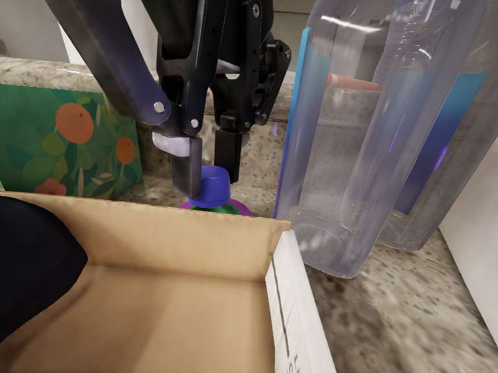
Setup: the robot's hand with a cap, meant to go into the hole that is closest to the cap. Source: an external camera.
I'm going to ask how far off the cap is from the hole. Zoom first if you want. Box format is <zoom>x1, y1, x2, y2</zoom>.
<zoom>160, 160, 260, 260</zoom>
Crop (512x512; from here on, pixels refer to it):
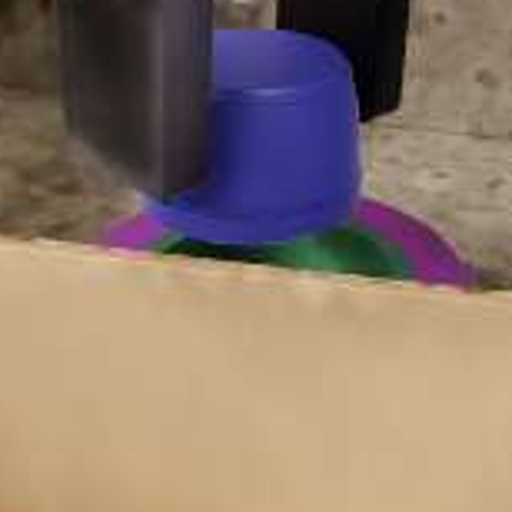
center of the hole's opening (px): [273, 275]
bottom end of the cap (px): [253, 194]
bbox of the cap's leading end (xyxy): [139, 148, 361, 250]
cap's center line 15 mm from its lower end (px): [252, 99]
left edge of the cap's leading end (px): [140, 195]
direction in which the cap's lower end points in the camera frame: [-0.08, 0.91, 0.41]
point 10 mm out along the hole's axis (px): [274, 217]
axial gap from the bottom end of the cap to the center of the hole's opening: 12 mm
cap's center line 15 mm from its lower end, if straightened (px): [253, 99]
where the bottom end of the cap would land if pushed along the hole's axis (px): [253, 262]

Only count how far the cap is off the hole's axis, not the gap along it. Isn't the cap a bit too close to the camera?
No

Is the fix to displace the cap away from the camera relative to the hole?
No

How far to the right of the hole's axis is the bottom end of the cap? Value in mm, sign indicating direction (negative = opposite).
-3
